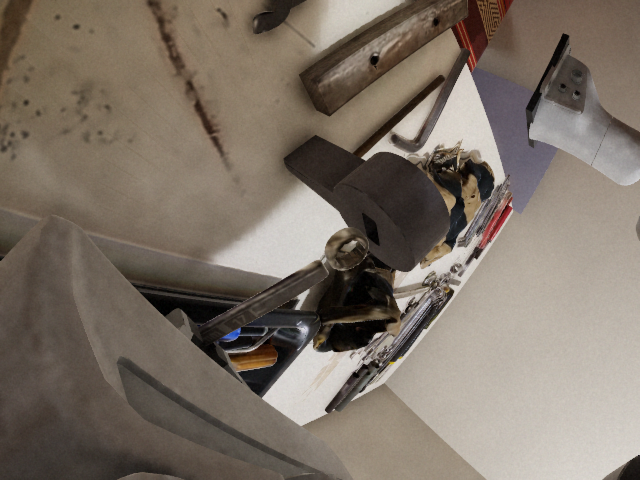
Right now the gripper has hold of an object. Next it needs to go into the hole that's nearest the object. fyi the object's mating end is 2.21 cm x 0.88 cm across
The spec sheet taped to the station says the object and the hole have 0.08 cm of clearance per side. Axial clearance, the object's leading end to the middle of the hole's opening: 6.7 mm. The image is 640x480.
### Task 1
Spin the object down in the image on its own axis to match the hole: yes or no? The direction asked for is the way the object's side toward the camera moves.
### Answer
yes
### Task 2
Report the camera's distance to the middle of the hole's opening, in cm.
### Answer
17.1 cm
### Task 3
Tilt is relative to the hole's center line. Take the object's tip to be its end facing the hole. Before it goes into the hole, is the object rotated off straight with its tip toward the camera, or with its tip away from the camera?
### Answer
It's rotated with its tip toward the camera.
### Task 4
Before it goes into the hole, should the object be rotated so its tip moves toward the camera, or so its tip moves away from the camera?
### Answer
It should be rotated so its tip moves away from the camera.
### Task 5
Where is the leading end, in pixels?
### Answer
(365, 237)
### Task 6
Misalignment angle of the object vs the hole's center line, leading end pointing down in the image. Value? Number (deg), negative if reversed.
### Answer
10.1
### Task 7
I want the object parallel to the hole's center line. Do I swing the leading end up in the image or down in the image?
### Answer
up
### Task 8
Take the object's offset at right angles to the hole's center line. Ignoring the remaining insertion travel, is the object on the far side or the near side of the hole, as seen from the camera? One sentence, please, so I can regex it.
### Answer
It is on the near side.
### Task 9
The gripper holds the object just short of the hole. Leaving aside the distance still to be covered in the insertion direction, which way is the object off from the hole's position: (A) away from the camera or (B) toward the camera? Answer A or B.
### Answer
B
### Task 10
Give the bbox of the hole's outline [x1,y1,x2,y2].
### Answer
[361, 211, 380, 247]
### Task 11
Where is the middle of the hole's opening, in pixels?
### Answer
(371, 230)
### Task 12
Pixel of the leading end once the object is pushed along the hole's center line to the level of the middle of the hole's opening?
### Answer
(374, 228)
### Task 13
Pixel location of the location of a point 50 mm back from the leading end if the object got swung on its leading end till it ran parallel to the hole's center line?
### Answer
(288, 305)
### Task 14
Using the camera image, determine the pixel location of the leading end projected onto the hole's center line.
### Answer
(362, 238)
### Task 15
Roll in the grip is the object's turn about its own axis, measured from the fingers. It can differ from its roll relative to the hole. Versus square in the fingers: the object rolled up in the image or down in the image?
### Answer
down
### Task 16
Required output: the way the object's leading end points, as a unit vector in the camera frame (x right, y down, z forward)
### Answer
[0.85, -0.52, 0.04]
